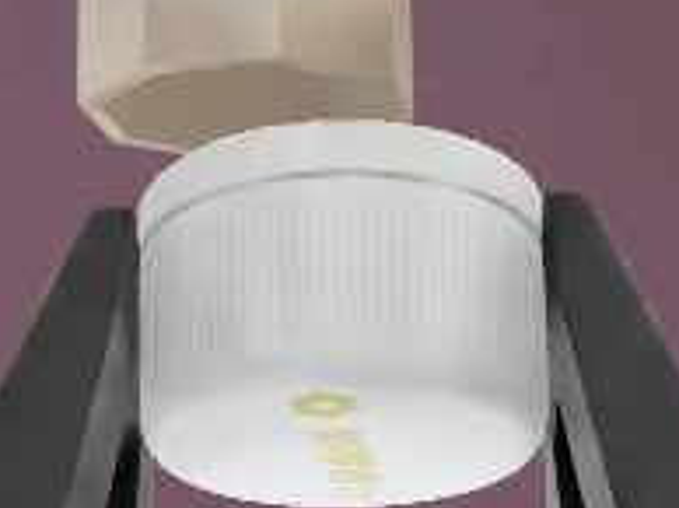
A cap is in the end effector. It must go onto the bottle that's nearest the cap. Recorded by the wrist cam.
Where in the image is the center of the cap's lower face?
(341, 214)

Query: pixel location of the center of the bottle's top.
(248, 112)

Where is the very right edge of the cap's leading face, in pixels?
(543, 213)

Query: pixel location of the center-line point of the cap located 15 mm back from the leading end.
(343, 396)

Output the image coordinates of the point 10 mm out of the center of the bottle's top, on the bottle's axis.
(249, 239)

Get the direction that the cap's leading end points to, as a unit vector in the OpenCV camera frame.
[-0.01, -0.92, 0.40]

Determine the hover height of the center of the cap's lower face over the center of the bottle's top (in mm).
7.3 mm

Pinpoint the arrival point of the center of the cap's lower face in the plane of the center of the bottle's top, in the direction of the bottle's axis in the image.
(339, 124)

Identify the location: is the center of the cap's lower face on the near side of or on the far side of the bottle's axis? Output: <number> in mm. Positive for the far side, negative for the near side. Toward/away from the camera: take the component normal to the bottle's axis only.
3.3

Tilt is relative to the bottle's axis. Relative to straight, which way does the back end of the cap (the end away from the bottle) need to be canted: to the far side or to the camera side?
Far side

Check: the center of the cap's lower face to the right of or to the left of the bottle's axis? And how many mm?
Right, 7.0 mm
